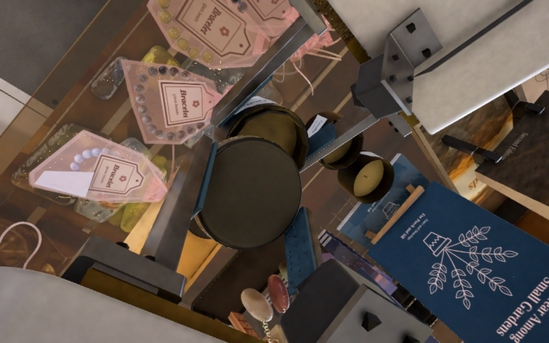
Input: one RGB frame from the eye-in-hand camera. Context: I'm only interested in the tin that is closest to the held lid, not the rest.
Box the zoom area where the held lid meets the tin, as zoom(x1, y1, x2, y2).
zoom(100, 93, 350, 343)
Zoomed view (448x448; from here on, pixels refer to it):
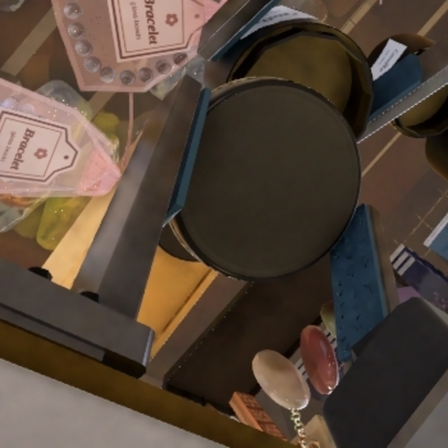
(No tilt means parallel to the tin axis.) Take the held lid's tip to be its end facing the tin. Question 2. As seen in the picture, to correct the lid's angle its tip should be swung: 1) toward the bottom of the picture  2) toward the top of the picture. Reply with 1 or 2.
2
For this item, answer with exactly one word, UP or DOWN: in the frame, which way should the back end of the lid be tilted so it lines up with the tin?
DOWN
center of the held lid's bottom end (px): (263, 177)
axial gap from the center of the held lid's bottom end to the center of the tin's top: 30.0 mm
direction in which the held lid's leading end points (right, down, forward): [-0.43, -0.09, 0.90]
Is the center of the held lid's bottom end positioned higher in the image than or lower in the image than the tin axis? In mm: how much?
11.6 mm lower
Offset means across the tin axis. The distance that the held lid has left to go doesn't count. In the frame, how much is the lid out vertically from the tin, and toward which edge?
11.6 mm, toward the bottom edge
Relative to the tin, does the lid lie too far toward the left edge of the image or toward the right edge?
It lies too far toward the left edge.
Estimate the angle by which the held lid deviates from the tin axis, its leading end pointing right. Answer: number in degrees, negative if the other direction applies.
-6
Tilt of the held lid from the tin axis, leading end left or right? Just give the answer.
left
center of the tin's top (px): (306, 106)
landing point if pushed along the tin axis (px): (242, 143)
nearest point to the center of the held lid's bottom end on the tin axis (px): (335, 135)
